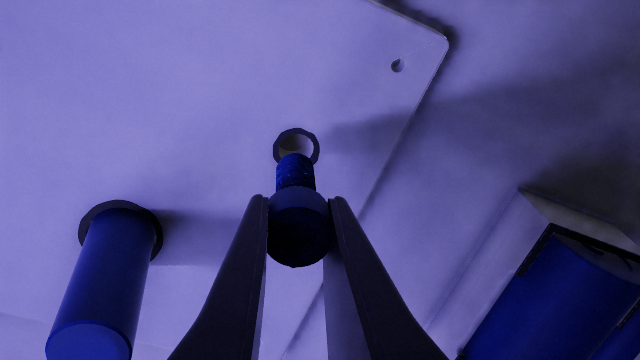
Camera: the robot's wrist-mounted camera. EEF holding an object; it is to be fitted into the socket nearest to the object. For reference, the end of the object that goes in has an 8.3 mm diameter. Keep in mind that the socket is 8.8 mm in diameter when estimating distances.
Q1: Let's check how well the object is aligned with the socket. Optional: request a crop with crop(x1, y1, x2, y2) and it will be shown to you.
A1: crop(190, 70, 380, 260)
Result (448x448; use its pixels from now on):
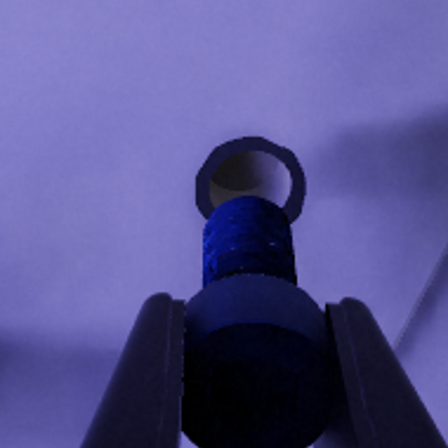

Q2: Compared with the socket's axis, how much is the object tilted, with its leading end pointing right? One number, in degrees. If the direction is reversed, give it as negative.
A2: 6

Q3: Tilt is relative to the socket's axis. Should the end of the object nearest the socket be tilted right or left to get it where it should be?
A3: left

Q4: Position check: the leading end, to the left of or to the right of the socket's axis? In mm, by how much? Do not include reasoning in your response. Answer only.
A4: 1 mm left

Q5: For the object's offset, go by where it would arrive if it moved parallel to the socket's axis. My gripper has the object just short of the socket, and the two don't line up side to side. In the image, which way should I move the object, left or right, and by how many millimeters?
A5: Right, 1 mm

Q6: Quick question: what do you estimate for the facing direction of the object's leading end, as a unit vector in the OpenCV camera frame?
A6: [-0.04, -0.45, 0.89]

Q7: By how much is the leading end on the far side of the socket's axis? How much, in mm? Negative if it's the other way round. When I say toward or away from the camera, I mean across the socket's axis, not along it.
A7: -4

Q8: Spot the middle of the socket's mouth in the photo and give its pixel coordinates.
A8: (250,189)

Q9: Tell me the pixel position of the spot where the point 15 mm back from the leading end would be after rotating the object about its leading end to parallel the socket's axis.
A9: (268,312)

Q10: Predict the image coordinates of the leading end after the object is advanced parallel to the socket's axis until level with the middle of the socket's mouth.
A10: (228,161)

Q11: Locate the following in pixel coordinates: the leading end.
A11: (247,233)

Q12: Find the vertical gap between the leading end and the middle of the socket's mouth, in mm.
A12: 17

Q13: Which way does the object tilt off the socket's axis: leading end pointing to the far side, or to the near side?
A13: far side
